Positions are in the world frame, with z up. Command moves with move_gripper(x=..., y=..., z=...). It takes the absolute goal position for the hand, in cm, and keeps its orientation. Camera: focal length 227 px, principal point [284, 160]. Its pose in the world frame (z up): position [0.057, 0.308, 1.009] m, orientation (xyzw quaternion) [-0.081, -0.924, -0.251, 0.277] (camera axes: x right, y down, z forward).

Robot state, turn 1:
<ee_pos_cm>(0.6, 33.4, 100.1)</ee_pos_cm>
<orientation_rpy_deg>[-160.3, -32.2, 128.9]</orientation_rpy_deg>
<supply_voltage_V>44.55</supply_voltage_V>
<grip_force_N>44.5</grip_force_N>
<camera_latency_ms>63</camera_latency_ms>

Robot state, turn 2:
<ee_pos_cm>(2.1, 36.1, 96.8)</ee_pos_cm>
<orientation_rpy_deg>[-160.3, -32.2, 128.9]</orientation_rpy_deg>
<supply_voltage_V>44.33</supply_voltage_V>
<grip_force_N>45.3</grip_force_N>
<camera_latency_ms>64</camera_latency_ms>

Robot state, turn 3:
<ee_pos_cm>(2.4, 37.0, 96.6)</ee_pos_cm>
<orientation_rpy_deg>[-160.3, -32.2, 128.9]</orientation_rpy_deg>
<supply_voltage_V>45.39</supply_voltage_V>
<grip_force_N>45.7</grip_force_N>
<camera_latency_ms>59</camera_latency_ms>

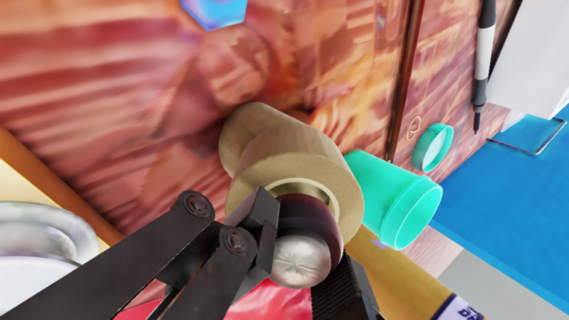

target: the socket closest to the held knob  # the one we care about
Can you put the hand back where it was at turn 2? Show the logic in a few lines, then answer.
Now at (2.4, 37.0, 96.6)
Move by (-0.3, -0.9, 0.2)
x: 2.4 - 0.3 = 2.1
y: 37.0 - 0.9 = 36.1
z: 96.6 + 0.2 = 96.8
Final answer: move_gripper(x=2.1, y=36.1, z=96.8)
